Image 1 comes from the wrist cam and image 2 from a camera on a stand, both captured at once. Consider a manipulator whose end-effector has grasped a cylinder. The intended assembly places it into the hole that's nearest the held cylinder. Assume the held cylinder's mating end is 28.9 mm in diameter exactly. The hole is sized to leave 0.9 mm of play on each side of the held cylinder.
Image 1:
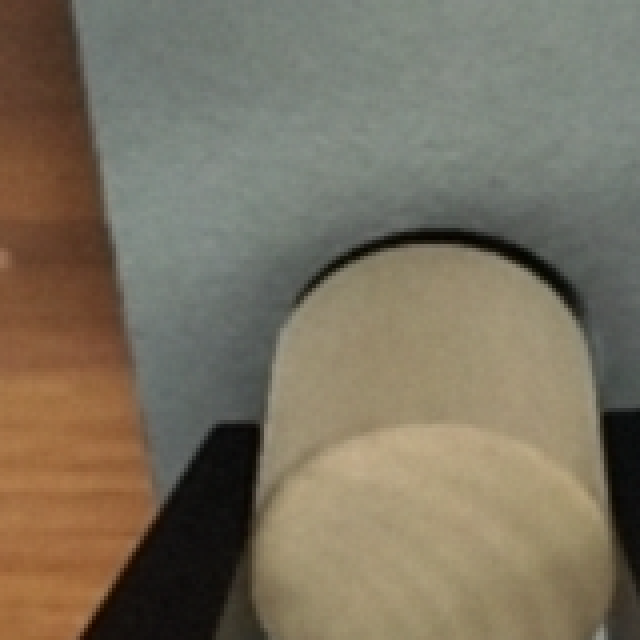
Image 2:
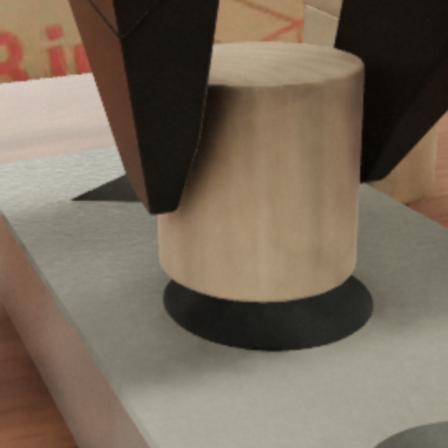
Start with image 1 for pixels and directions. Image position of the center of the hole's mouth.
(438, 372)
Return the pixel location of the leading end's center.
(431, 380)
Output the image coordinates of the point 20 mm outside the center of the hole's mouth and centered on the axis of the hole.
(436, 499)
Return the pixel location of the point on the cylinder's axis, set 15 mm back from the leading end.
(432, 474)
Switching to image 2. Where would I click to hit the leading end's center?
(255, 259)
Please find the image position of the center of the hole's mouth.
(265, 296)
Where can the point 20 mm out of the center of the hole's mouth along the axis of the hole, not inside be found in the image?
(267, 170)
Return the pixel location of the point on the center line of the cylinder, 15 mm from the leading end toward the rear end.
(257, 164)
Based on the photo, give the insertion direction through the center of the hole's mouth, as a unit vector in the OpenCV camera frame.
[0.05, 0.93, 0.35]
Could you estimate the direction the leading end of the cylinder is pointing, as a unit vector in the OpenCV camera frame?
[0.04, 0.94, 0.34]
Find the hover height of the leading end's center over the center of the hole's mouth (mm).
5.1
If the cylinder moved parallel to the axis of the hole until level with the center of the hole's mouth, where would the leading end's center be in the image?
(255, 290)
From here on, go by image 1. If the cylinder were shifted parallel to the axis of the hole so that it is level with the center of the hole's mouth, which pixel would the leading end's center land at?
(432, 349)
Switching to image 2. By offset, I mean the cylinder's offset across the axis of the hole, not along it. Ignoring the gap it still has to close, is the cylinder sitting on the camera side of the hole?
No
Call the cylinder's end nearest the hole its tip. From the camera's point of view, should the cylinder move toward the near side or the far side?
Toward the near side.
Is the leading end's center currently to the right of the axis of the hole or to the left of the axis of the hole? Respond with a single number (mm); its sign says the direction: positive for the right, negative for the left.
-1.6
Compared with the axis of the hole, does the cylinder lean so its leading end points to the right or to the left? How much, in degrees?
0 deg
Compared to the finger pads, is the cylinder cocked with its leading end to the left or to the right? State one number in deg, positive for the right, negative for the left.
0
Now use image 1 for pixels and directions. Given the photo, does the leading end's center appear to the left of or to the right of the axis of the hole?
Left
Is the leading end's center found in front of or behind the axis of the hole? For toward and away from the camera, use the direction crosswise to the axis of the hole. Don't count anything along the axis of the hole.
In front
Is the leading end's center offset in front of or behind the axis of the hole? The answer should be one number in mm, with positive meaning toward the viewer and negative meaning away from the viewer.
2.5
